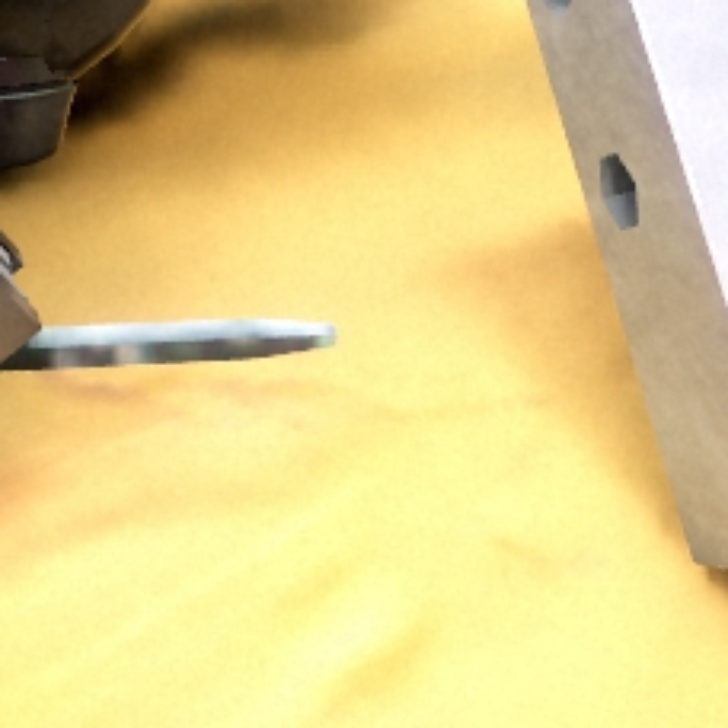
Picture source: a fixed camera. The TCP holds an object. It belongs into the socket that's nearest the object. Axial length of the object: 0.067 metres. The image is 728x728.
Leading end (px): [333, 335]
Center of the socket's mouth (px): [618, 191]
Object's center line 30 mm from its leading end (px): [23, 351]
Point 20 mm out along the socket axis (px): [439, 233]
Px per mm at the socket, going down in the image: 9.8
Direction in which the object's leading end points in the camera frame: [0.96, 0.01, 0.28]
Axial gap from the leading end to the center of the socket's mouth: 32.7 mm
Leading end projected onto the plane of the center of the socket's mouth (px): [631, 261]
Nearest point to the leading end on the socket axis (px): [319, 261]
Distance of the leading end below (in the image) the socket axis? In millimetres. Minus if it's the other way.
7.2
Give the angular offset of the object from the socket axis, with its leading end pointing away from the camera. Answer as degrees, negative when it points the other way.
5
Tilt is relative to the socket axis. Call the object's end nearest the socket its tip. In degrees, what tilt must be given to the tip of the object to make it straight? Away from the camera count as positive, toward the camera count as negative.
-5°
